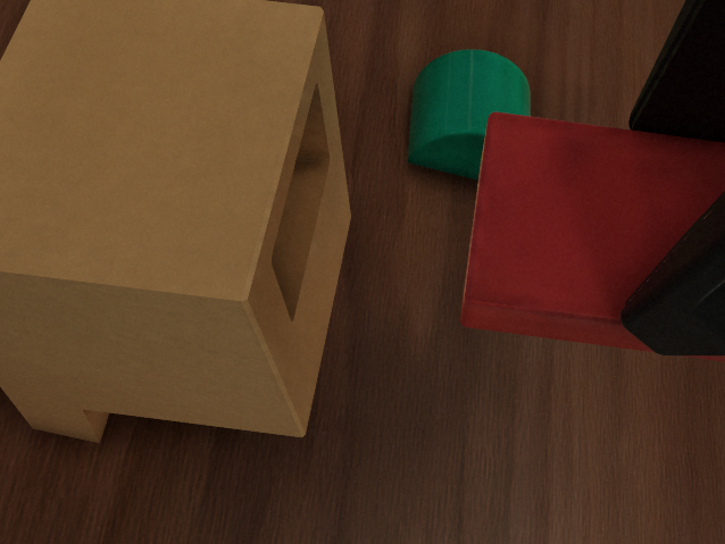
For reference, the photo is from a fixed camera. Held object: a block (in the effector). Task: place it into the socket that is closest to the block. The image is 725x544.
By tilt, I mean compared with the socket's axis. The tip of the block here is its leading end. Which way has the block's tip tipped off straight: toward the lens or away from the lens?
Toward the lens, by 2°.

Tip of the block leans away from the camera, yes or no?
No
